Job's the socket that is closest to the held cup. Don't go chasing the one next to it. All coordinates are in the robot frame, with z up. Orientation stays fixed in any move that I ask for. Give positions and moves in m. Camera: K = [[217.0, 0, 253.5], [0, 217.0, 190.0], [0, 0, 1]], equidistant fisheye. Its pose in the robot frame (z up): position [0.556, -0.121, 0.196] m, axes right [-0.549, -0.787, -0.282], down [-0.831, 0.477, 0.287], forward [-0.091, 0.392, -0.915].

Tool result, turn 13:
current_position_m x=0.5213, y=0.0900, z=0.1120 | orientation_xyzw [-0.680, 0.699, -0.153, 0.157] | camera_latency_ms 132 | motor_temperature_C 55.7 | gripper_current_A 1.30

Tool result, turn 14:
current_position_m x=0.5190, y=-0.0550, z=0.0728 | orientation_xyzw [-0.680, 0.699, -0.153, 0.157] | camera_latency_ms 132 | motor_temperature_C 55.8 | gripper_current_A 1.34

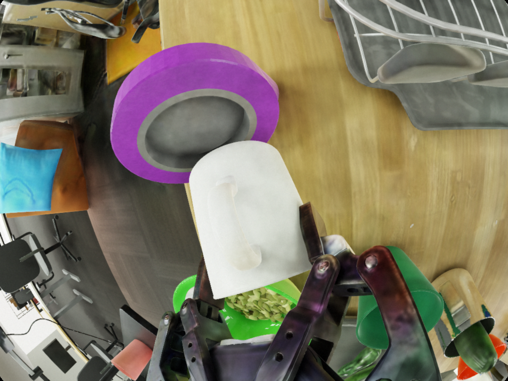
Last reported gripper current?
1.34 A
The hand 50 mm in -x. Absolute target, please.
x=0.4690, y=-0.0550, z=0.0728
